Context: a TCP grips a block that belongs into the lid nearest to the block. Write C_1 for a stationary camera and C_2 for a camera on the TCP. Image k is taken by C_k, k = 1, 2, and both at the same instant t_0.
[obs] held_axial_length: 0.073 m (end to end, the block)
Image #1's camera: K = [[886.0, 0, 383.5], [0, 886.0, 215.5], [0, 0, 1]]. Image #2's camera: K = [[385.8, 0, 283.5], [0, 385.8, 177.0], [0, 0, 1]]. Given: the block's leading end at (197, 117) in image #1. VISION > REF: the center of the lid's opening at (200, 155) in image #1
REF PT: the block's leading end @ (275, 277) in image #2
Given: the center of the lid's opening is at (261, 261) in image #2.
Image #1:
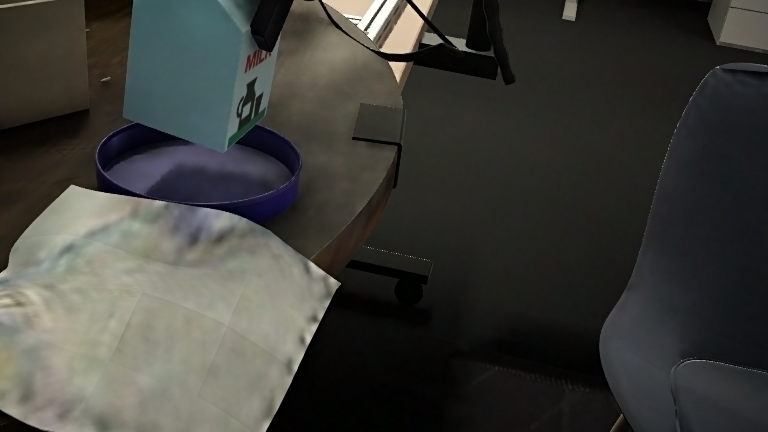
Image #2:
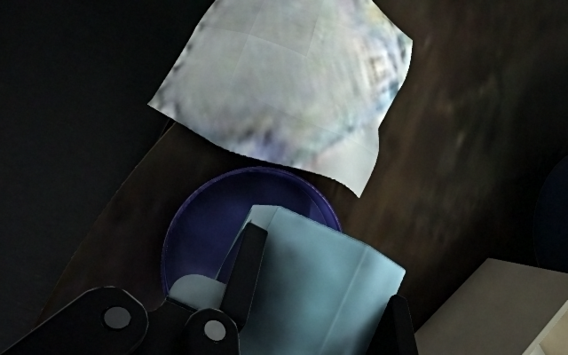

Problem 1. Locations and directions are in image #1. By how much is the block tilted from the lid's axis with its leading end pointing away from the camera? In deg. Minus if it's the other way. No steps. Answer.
2
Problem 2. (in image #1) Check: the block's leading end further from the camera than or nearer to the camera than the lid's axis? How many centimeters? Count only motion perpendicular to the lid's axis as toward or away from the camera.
Further, 0.4 cm
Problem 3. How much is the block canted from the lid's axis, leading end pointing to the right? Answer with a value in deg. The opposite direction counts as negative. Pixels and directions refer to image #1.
-8
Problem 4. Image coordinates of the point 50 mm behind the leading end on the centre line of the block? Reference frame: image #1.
(215, 13)
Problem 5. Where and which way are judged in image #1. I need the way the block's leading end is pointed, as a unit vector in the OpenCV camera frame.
[-0.26, 0.84, 0.48]
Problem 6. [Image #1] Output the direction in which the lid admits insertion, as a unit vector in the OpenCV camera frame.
[-0.12, 0.87, 0.49]
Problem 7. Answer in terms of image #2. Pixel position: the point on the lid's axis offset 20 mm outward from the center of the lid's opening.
(273, 269)
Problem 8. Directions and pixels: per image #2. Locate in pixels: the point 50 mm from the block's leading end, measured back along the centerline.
(301, 305)
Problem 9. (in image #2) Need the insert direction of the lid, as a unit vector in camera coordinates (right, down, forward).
[-0.33, 0.03, 0.94]
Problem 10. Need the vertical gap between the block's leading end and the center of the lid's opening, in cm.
1.7 cm
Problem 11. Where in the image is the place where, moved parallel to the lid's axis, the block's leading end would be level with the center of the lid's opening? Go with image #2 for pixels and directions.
(264, 270)
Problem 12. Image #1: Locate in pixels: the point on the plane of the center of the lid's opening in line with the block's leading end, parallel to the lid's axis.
(196, 151)
